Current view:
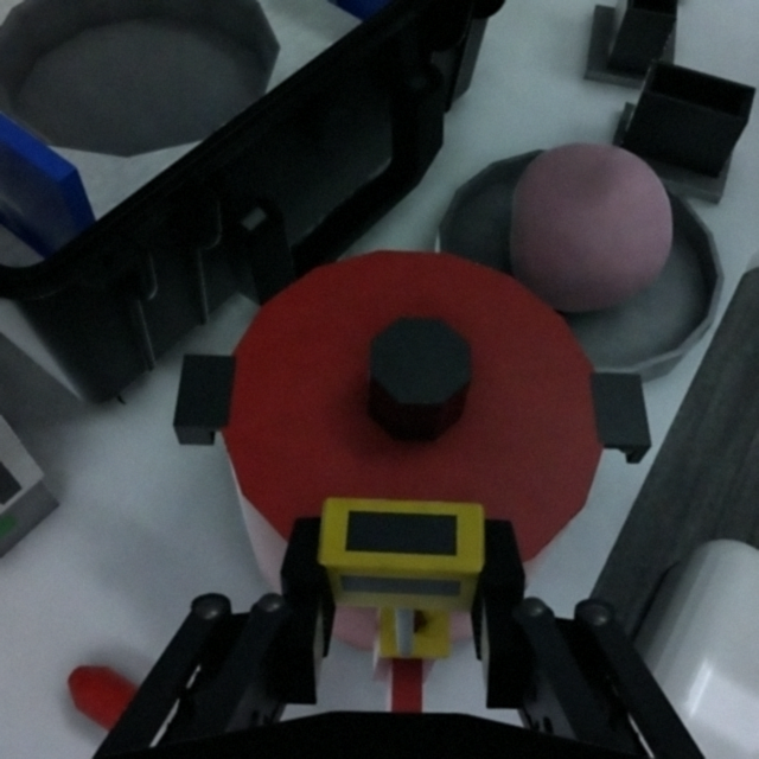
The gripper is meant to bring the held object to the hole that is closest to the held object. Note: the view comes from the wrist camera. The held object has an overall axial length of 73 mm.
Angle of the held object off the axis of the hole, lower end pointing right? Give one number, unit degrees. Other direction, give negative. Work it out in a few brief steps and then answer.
Lower end at (405, 654)
50 mm back along its center line: (403, 580)
If it were straight, that would be at (423, 598)
The difference has a component of 20.0 px left
At about 4.91 px/mm, that's 20.0 / 4.91 = 4.1 mm
Its top leans asin(4.1 / 50) = 5° that way, so its lower end points right
Final answer: 5

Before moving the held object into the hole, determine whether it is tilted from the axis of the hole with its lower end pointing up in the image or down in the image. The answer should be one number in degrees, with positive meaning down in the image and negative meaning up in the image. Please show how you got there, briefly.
Lower end at (405, 654)
50 mm back along its center line: (403, 580)
If it were straight, that would be at (423, 598)
The difference has a component of 18.1 px up in the image
At about 4.87 px/mm, that's 18.1 / 4.87 = 3.7 mm
Its top leans asin(3.7 / 50) = 4° that way, so its lower end points down in the image
Final answer: 4

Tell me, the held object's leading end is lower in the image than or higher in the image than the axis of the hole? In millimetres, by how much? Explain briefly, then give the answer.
Lower end at (405, 654), hole at (415, 620)
Gap along the axis ≈ 1.8 mm
Pushed straight in, it lands at (405, 655)
Its miss has a component of 35.7 px down in the image
Scale that way ≈ 3.95 px/mm
Offset = 35.7 / 3.95 = 9.0 mm
Final answer: Lower, 9.0 mm
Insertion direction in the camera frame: [-0.05, 0.51, 0.86]
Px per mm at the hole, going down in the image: 3.9
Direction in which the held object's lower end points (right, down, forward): [0.04, 0.57, 0.82]
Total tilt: 6°
